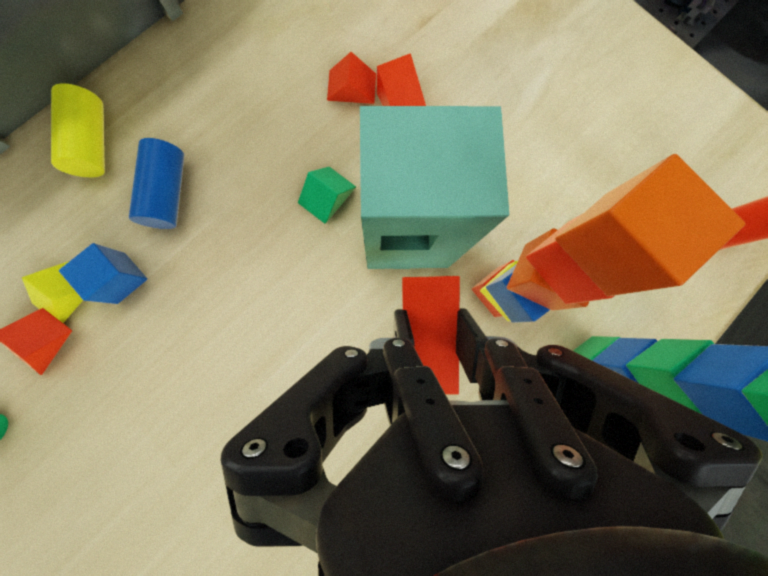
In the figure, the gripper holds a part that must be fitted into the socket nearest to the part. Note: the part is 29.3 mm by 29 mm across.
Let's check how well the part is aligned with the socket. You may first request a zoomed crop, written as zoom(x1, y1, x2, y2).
zoom(280, 170, 530, 420)
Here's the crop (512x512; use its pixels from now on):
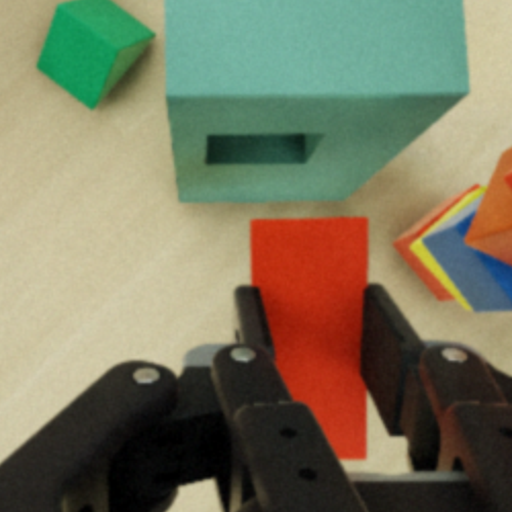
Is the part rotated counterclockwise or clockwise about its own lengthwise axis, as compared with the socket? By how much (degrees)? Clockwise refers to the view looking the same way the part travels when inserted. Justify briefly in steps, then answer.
Across its leading end, its midline runs from (250, 237) to (359, 235)
Matched to the socket, that would run from (250, 236) to (358, 237)
So it's rolled about 5° counterclockwise
=> Counterclockwise, 5 degrees
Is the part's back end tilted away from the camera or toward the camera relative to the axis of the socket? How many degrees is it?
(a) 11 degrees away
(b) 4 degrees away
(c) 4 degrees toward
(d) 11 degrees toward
d
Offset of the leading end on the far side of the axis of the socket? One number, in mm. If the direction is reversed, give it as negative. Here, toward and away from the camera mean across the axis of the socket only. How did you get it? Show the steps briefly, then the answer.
Leading end at (304, 236), socket at (260, 150)
Gap along the axis ≈ 24.8 mm
Pushed straight in, it lands at (300, 147)
Its miss has a component of 0.9 px toward the camera
Scale that way ≈ 0.99 px/mm
Offset = 0.9 / 0.99 = 0.9 mm
=> -0.9
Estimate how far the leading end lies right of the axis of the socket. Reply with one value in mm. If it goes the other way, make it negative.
11.1
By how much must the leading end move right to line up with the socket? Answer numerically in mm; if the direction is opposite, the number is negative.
-11.1
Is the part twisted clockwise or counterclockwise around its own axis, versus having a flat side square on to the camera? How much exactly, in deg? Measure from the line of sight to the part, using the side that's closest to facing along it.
Clockwise, 5 degrees
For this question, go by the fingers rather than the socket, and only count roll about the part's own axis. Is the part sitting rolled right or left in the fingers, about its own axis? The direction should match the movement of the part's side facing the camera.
Left
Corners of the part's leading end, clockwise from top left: (250, 218), (368, 216), (351, 251), (250, 253)
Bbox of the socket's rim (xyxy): [205, 133, 326, 164]
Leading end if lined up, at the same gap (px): (263, 238)
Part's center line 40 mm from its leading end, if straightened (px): (310, 387)
